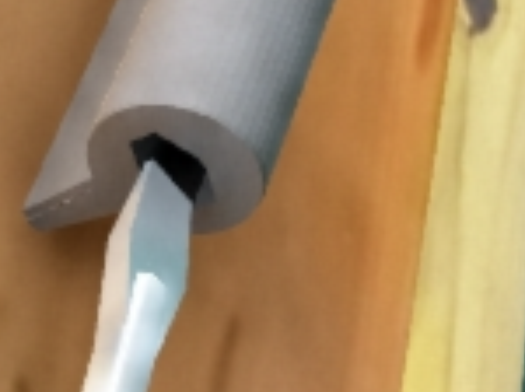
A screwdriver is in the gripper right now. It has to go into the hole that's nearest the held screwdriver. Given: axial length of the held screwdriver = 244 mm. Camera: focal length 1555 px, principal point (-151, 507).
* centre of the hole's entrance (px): (173, 172)
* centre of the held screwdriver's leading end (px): (168, 182)
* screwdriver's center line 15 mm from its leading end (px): (142, 284)
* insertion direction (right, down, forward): [0.38, -0.82, 0.43]
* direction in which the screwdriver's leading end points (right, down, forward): [0.29, -0.80, 0.53]
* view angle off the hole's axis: 49°
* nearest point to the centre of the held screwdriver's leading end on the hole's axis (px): (167, 186)
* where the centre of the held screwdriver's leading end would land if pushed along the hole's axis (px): (174, 168)
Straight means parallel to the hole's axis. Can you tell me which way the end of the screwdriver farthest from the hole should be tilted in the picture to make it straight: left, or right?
Left
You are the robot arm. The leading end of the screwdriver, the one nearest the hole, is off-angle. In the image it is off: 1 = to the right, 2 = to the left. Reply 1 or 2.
2
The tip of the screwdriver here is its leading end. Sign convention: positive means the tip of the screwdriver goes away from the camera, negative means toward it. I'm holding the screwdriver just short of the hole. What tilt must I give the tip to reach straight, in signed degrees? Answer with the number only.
-6
